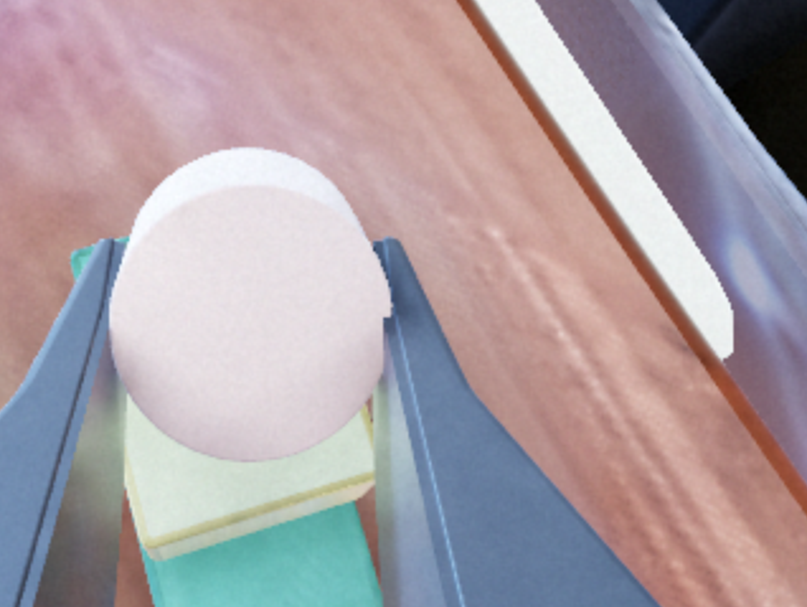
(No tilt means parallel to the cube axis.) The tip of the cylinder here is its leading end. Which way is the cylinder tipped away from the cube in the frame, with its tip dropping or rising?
rising
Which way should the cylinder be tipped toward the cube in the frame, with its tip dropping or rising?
dropping
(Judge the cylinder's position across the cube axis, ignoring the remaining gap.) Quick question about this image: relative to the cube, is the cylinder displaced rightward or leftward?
It's displaced rightward.
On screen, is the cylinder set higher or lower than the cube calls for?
higher
